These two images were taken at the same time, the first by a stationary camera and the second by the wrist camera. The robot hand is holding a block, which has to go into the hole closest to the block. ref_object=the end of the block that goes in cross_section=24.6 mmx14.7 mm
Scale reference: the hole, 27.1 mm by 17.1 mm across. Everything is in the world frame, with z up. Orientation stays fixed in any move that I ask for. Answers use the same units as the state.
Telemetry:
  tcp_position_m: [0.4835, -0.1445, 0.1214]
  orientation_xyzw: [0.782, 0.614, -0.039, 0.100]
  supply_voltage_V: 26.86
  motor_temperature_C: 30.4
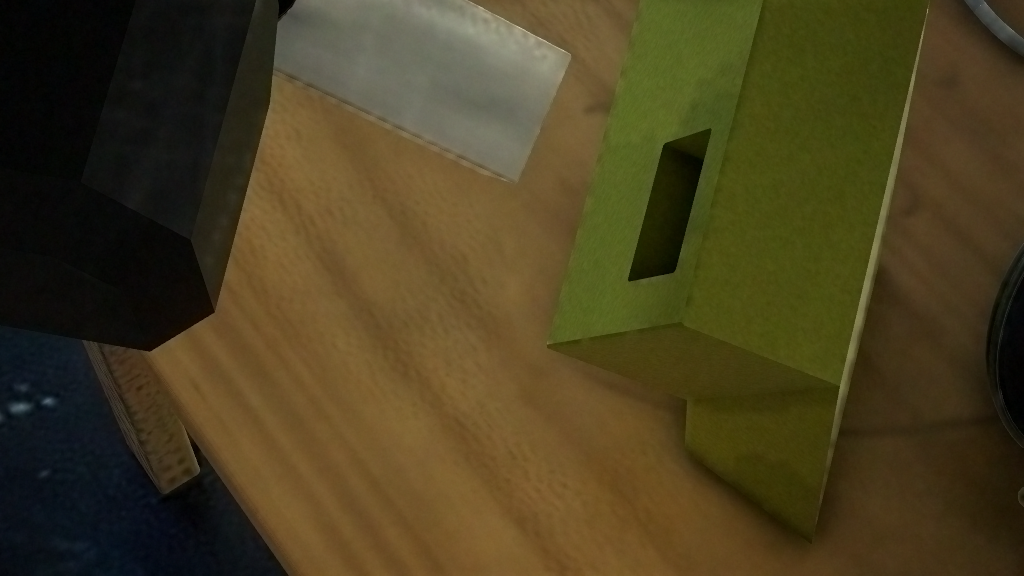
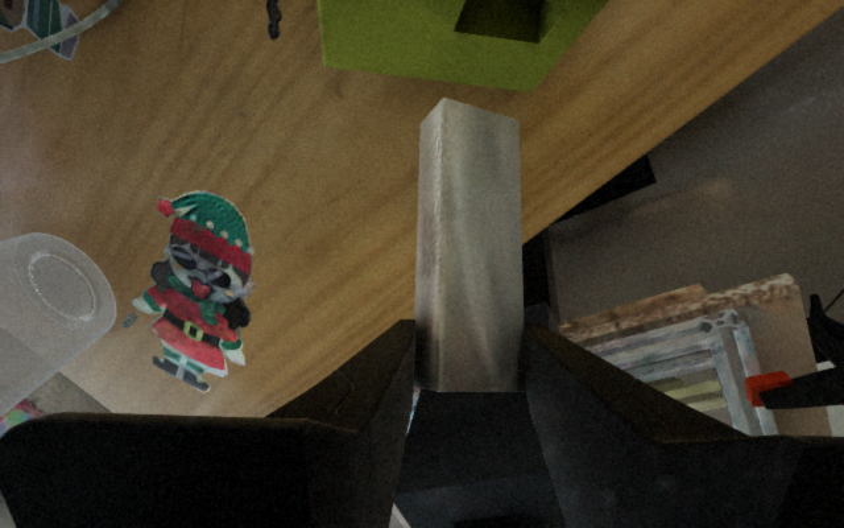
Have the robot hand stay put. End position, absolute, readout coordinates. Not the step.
[0.4835, -0.1445, 0.1214]
